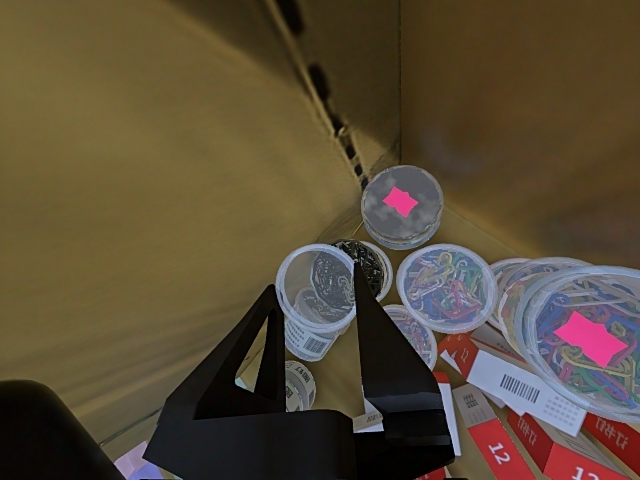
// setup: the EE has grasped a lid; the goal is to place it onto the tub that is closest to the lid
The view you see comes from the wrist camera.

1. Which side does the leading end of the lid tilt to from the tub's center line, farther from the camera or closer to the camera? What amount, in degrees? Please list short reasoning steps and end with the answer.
Leading end at (319, 286)
10 mm back along its center line: (315, 290)
If it were straight, that would be at (314, 287)
The difference has a component of 0.6 px closer to the camera
At about 1.54 px/mm, that's 0.6 / 1.54 = 0.4 mm
Its back end leans asin(0.4 / 10) = 2° that way, so its leading end points farther from the camera
Final answer: farther, 2°
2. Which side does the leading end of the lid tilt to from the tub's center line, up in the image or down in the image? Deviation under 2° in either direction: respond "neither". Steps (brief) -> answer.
Leading end at (319, 286)
10 mm back along its center line: (315, 290)
If it were straight, that would be at (314, 287)
The difference has a component of 3.0 px down in the image
At about 1.68 px/mm, that's 3.0 / 1.68 = 1.8 mm
Its back end leans asin(1.8 / 10) = 10° that way, so its leading end points up in the image
Final answer: up
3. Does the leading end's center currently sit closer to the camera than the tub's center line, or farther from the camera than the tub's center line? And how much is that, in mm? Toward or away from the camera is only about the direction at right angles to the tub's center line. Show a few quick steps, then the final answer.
Leading end at (319, 286), tub at (344, 275)
Gap along the axis ≈ 7.7 mm
Pushed straight on, it lands at (323, 285)
Its miss has a component of 22.4 px farther from the camera
Scale that way ≈ 1.43 px/mm
Offset = 22.4 / 1.43 = 15.7 mm
Final answer: farther, 15.7 mm
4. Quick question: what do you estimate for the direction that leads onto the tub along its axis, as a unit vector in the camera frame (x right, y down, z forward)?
[0.33, 0.11, 0.94]
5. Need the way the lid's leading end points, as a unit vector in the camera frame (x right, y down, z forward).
[0.26, -0.06, 0.96]
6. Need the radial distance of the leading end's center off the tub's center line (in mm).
16.2 mm
